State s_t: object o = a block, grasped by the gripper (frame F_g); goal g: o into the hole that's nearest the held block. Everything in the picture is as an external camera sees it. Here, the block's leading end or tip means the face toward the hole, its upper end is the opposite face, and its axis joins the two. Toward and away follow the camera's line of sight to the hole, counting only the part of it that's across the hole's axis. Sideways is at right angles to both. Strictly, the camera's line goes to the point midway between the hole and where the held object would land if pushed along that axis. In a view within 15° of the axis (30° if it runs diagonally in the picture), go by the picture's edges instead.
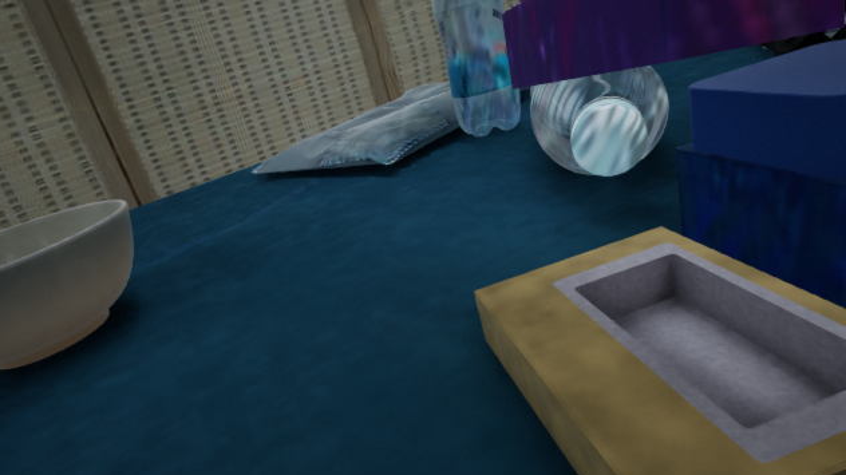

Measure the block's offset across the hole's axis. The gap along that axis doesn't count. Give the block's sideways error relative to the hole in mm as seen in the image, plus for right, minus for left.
-8.2 mm
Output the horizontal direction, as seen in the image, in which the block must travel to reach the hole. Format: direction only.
right
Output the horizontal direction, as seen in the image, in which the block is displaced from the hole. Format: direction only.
left
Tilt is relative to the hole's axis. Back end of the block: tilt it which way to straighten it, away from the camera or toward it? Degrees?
Toward the camera, 8.2°
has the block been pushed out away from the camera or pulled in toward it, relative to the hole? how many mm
pushed out away from the camera, 3.2 mm
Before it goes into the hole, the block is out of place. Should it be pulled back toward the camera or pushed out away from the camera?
Pulled back
